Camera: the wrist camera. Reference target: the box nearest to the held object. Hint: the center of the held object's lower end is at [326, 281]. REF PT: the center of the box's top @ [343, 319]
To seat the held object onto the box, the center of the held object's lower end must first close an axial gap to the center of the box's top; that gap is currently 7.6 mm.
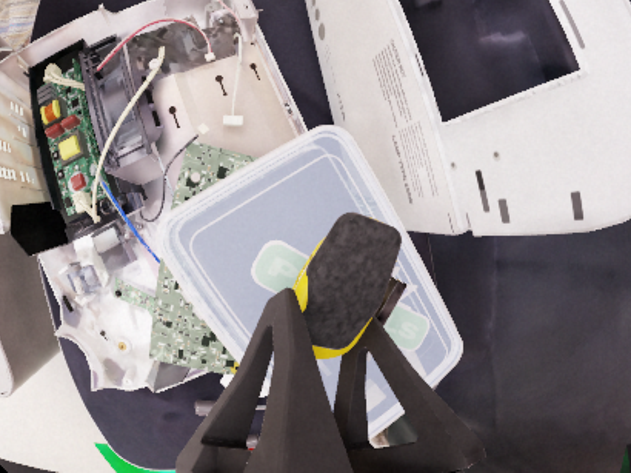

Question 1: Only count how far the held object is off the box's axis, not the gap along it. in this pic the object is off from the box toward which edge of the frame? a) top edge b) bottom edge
a
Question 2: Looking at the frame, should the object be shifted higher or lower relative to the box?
Lower
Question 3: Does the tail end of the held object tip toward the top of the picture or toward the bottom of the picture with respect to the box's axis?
down
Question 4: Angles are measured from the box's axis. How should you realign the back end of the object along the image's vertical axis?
Tilt it up
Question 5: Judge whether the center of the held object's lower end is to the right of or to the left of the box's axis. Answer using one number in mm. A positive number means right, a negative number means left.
-11.7
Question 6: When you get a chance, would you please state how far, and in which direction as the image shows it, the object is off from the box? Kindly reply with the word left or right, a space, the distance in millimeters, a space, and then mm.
left 11.7 mm
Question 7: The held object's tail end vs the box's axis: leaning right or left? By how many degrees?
right, 7 degrees
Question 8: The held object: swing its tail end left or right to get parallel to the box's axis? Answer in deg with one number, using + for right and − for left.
-7
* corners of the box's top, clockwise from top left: [152, 231], [340, 121], [465, 353], [342, 457]
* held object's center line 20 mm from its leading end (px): [349, 301]
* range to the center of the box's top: 14.7 cm
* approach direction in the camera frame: [-0.32, 0.13, 0.94]
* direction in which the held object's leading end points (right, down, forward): [-0.43, -0.09, 0.90]
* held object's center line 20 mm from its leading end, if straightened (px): [343, 291]
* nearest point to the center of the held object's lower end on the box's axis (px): [350, 324]
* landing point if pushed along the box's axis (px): [320, 278]
